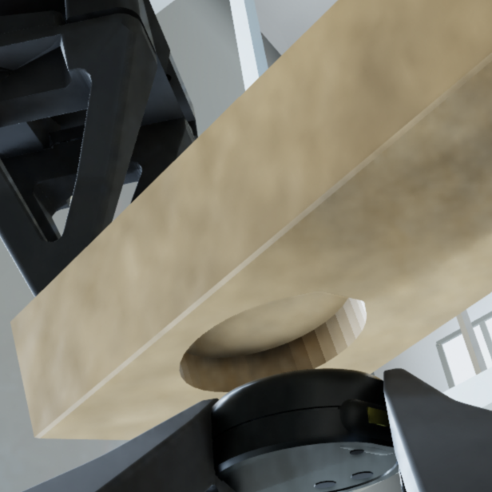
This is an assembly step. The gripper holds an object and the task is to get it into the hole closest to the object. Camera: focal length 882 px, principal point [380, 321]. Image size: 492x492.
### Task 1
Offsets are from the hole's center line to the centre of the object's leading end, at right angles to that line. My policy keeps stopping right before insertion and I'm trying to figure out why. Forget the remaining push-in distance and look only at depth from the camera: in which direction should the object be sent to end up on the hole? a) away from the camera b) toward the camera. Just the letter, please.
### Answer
a
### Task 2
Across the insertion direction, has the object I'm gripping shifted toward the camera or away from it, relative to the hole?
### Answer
It has shifted toward the camera.
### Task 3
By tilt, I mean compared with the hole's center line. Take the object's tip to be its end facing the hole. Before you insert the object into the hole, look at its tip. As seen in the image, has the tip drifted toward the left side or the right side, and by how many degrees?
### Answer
The right side, 11 degrees
